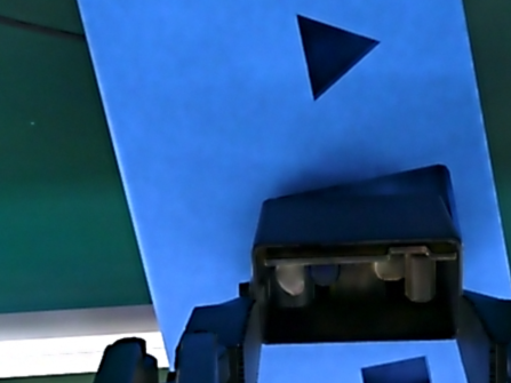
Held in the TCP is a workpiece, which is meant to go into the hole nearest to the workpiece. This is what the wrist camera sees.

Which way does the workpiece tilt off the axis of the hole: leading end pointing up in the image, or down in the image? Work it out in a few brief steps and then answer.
Leading end at [352, 239]
30 mm back along its center line: [356, 277]
If it were straight, that would be at [358, 270]
The difference has a component of 7.5 px down in the image
At about 3.93 px/mm, that's 7.5 / 3.93 = 1.9 mm
Its tail end leans asin(1.9 / 30) = 4° that way, so its leading end points up in the image
Answer: Up

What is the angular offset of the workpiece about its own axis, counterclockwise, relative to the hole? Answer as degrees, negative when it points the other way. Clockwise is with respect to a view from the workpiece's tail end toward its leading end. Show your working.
Across its leading end, its midline runs from [263, 242] to [442, 237]
Matched to the hole, that would run from [265, 256] to [441, 222]
So it's rolled about 10° clockwise
Answer: -10

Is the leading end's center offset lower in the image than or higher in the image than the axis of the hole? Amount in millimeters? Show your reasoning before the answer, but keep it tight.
Leading end at [352, 239], hole at [366, 228]
Gap along the axis ≈ 2.7 mm
Pushed straight in, it lands at [352, 237]
Its miss has a component of 8.7 px down in the image
Scale that way ≈ 3.48 px/mm
Offset = 8.7 / 3.48 = 2.5 mm
Answer: 2.5 mm lower

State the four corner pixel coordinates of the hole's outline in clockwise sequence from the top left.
[265, 199], [447, 162], [465, 257], [286, 293]

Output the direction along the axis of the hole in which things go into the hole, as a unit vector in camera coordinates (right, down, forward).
[0.02, -0.19, 0.98]

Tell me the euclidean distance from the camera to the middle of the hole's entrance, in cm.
26.2 cm
